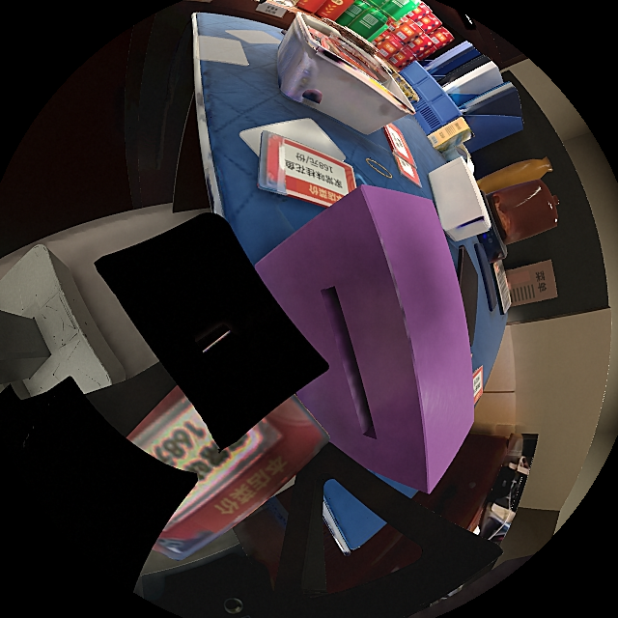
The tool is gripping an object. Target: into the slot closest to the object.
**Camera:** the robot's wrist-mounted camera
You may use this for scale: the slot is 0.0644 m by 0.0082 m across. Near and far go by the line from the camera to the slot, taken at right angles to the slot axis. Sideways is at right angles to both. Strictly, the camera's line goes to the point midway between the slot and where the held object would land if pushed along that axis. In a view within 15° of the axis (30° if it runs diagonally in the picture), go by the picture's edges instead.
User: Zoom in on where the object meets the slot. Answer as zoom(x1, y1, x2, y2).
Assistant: zoom(110, 170, 480, 540)
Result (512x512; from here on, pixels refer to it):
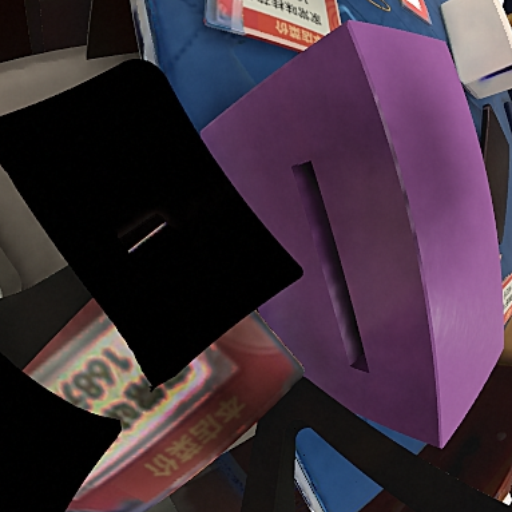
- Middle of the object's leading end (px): [250, 304]
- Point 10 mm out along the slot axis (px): [307, 296]
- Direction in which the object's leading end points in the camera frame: [0.69, -0.57, 0.46]
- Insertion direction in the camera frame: [0.78, -0.28, 0.56]
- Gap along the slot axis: 21 mm
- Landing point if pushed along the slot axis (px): [310, 271]
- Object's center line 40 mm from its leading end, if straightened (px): [105, 372]
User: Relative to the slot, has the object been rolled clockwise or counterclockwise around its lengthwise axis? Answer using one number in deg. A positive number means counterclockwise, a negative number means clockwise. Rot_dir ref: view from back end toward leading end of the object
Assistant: -1.9
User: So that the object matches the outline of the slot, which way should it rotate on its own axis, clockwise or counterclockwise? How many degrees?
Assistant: Counterclockwise, 1.9°
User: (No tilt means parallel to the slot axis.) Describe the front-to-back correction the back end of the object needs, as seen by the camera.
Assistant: Leaning toward the camera
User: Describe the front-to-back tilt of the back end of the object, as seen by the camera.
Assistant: Leaning away from the camera
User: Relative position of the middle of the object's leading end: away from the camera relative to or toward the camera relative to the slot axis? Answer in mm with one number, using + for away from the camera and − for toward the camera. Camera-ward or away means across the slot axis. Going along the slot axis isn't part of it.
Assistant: 8
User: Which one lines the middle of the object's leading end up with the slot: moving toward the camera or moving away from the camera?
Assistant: Toward
